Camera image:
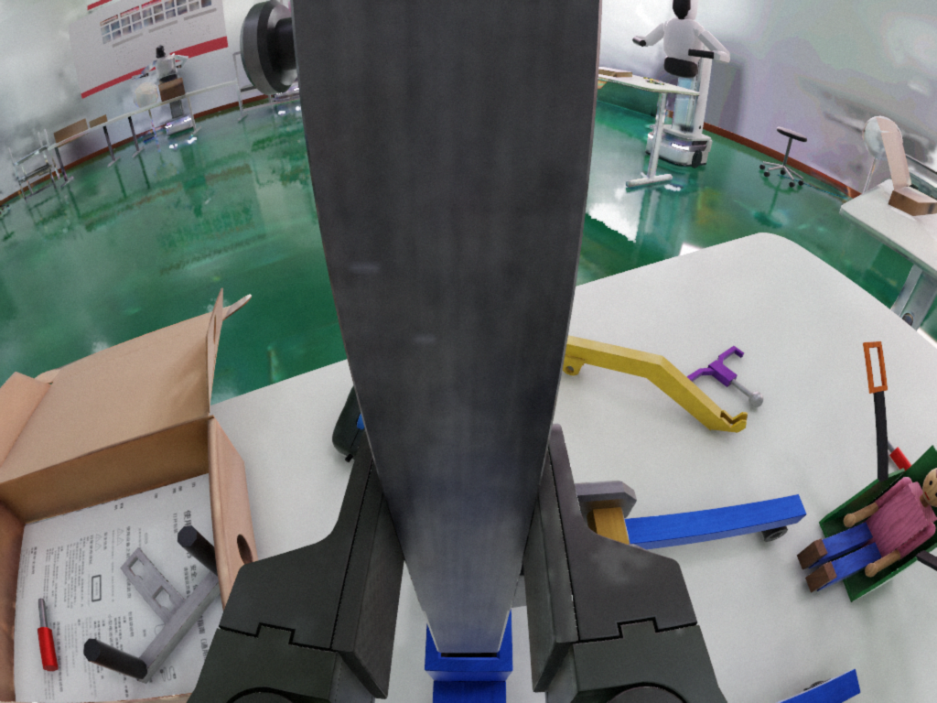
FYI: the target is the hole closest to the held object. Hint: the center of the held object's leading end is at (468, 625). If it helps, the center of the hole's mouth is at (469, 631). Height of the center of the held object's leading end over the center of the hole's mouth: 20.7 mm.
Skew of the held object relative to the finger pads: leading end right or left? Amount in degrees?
0°
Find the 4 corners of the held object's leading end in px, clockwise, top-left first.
(438, 598), (497, 597), (499, 652), (437, 653)
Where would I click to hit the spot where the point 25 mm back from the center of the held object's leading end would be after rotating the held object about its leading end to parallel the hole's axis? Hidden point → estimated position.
(467, 607)
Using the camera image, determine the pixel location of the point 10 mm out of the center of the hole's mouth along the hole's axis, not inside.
(468, 626)
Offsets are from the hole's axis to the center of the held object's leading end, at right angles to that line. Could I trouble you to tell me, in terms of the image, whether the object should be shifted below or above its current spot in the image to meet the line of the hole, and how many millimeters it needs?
Above, 2 mm
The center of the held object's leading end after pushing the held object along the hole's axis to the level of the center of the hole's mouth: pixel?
(468, 636)
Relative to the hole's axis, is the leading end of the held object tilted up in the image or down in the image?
Down
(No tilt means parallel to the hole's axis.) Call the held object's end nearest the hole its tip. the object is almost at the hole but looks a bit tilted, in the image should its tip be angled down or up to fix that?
its tip should be angled up.
